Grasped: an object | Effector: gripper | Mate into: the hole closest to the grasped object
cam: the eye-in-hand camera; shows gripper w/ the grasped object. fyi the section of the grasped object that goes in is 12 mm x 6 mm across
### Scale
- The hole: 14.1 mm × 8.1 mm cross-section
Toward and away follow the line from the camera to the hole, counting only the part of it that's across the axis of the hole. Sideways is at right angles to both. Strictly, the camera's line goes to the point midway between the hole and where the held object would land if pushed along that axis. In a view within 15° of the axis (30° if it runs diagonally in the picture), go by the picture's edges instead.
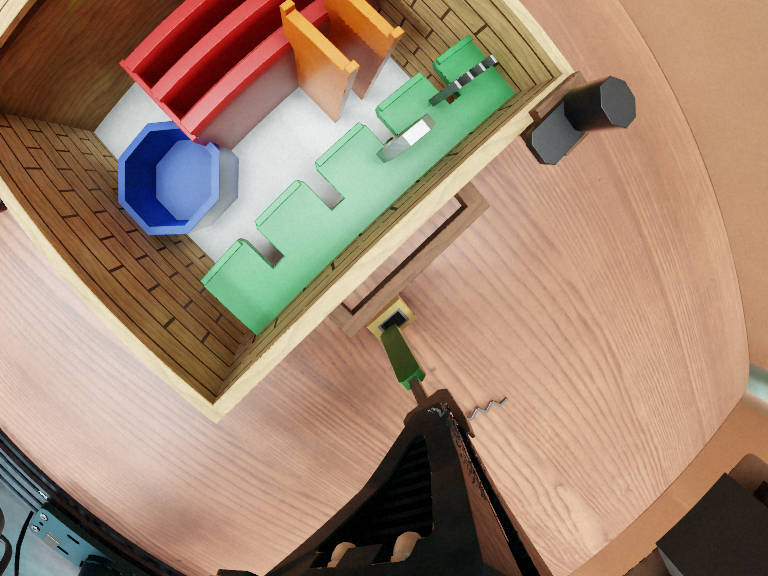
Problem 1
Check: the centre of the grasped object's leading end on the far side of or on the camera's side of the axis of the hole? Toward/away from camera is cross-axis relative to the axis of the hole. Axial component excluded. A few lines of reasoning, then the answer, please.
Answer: Leading end at (389, 332), hole at (393, 323)
Gap along the axis ≈ 5.8 mm
Pushed straight in, it lands at (388, 329)
Its miss has a component of 2.6 px away from the camera
Scale that way ≈ 1.52 px/mm
Offset = 2.6 / 1.52 = 1.7 mm
=> far side
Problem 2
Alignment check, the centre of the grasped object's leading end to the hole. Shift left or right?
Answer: right
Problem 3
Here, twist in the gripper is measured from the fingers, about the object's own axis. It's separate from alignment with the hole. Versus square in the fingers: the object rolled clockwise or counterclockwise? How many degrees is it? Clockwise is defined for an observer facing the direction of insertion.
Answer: clockwise, 1°
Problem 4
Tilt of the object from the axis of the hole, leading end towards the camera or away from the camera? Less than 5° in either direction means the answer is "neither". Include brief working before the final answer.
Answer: If it were straight, the object would be seen about 24° from end-on
It's seen about 23° from end-on
Its rear end leans 24 - 23 = 1° towards the camera, so its leading end points away from the camera
=> neither
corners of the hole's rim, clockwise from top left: (380, 326), (398, 310), (406, 320), (389, 335)
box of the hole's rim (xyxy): [380, 310, 406, 335]
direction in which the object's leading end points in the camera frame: [-0.16, -0.24, 0.96]
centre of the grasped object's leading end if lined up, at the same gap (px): (395, 326)
